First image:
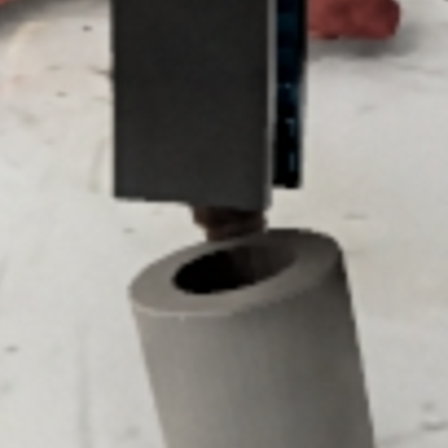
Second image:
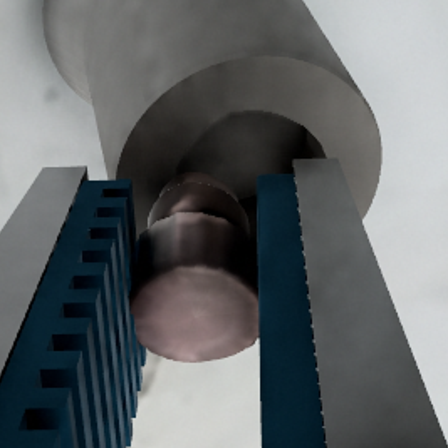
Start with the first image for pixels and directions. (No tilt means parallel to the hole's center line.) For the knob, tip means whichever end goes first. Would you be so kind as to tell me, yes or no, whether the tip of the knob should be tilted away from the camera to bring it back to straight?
Yes
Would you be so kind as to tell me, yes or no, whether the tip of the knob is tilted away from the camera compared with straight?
No
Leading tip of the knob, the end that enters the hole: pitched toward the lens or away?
Toward the lens
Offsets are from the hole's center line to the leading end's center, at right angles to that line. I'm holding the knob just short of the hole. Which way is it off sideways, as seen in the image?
Right.
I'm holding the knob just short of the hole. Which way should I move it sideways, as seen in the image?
Left.
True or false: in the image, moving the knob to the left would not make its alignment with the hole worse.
True
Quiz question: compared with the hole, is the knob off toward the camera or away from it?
Away from it
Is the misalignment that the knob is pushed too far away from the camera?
Yes
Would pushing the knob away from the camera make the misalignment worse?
Yes
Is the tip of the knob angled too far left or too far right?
Too far right
